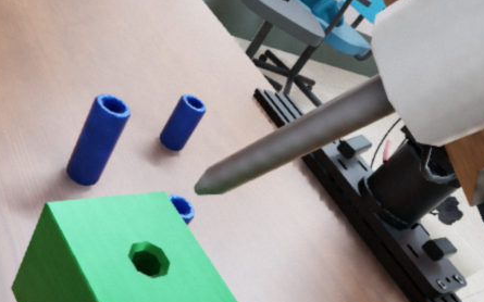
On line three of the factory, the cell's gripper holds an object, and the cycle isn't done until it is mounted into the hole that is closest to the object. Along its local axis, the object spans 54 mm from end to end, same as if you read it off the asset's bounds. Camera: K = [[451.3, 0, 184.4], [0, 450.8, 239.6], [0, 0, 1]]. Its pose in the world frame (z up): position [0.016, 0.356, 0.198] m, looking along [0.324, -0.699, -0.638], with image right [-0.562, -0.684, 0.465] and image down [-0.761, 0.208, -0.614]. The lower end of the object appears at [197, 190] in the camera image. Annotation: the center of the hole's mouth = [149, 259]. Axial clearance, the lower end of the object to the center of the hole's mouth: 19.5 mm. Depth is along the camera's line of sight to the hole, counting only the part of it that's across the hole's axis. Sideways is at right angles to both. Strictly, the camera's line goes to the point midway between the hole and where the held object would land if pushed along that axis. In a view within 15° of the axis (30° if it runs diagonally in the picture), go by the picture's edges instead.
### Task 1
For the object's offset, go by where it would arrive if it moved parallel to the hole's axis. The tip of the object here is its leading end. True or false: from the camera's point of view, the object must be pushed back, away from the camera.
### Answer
True
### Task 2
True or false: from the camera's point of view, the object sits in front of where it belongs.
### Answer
True
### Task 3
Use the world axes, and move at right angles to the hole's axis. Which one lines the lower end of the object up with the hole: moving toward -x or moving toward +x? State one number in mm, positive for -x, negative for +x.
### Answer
-0.6
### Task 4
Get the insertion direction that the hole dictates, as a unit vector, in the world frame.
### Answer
[0.00, 0.00, -1.00]
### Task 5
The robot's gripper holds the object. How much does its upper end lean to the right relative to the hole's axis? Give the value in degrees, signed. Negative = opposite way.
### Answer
21
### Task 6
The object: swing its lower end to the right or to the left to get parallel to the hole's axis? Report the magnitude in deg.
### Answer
Right, 21 degrees
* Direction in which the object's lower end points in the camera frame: [-0.66, 0.27, 0.70]
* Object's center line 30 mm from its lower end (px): [386, 93]
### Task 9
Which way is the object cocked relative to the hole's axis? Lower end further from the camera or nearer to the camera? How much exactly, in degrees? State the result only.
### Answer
Further, 10 degrees
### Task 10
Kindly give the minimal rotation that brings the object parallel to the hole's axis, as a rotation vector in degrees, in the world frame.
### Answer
[-1, 23, 0]
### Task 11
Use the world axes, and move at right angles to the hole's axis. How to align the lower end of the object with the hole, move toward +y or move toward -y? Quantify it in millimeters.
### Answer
-y, 1.5 mm
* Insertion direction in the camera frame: [-0.46, 0.61, 0.64]
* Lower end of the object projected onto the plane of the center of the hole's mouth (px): [145, 263]
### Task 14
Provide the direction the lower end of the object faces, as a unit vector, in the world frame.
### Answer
[0.39, 0.02, -0.92]
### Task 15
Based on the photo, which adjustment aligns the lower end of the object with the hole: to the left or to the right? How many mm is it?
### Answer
Right, 0.2 mm
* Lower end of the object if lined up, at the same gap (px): [201, 186]
